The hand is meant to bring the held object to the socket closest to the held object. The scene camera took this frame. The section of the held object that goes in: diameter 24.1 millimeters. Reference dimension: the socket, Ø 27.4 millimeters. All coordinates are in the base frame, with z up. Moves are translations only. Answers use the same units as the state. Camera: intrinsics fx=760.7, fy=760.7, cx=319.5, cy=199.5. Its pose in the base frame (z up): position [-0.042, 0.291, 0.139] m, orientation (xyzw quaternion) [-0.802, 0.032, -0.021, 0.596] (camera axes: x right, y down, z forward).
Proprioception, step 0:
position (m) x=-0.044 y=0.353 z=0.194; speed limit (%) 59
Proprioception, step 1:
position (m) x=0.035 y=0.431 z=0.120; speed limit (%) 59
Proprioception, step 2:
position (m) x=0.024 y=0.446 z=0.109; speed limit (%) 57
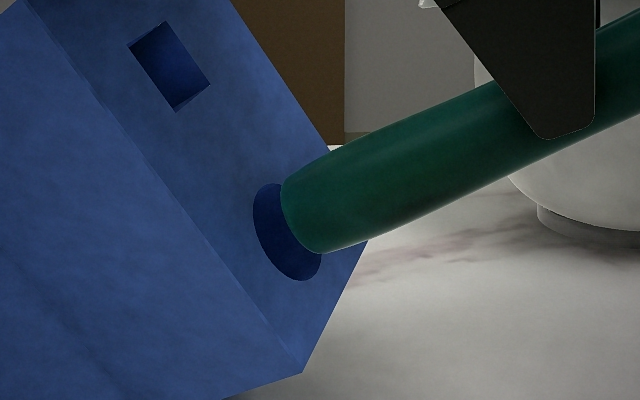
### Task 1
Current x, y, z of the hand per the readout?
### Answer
x=0.024 y=0.446 z=0.109
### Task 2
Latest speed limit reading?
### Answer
57%
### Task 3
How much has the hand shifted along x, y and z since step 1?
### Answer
x=-0.011 y=0.015 z=-0.011
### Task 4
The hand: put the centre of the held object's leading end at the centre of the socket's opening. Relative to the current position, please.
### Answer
x=-0.004 y=0.005 z=-0.006
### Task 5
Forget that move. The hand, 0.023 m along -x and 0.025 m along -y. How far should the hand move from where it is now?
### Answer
x=-0.023 y=-0.025 z=0.000
